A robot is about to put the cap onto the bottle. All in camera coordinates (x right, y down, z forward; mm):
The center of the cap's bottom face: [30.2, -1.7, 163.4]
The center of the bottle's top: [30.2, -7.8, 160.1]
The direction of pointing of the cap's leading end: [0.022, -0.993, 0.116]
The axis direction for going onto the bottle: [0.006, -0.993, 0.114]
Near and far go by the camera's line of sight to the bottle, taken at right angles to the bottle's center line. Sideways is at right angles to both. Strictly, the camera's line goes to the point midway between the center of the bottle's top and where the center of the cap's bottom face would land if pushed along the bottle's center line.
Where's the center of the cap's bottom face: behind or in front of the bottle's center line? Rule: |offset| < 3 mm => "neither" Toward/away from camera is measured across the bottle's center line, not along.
behind

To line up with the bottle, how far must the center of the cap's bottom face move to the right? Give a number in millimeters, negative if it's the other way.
0.7

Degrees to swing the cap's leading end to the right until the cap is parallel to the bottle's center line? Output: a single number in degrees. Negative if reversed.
-1
